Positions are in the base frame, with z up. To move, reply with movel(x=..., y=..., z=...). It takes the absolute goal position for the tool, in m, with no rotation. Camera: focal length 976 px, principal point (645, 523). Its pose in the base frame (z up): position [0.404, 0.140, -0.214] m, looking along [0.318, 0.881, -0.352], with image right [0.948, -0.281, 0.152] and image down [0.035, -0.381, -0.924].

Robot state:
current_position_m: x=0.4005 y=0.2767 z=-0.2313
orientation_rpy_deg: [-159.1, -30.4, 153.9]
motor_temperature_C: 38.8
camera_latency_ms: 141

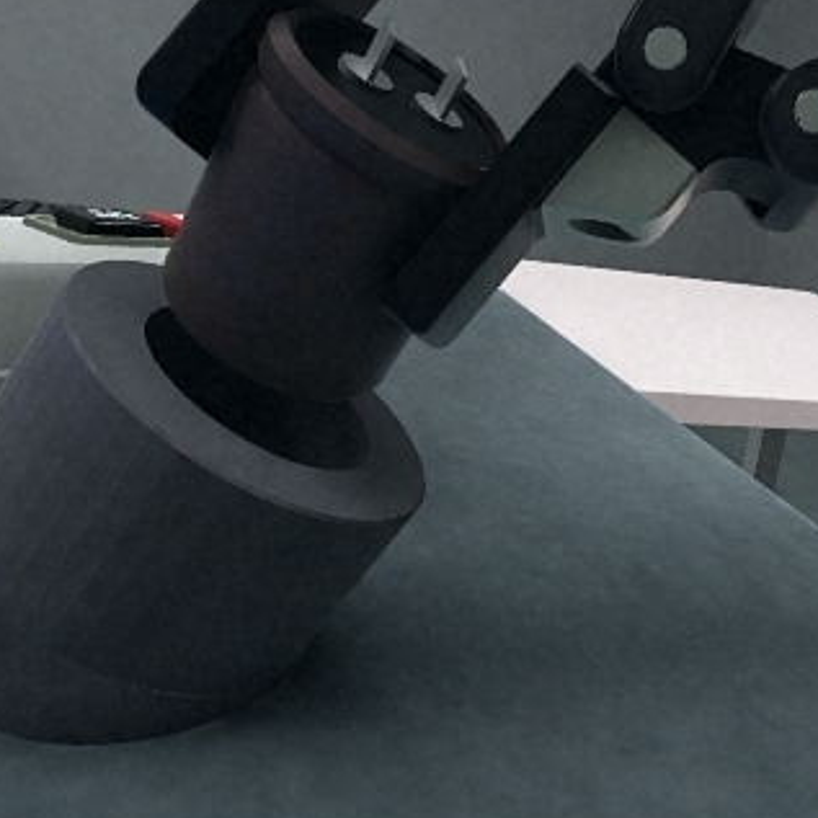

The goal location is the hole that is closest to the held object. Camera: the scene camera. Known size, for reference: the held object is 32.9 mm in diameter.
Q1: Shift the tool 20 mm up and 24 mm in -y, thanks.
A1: movel(x=0.4005, y=0.2527, z=-0.2113)
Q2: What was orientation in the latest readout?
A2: [-159.1, -30.4, 153.9]
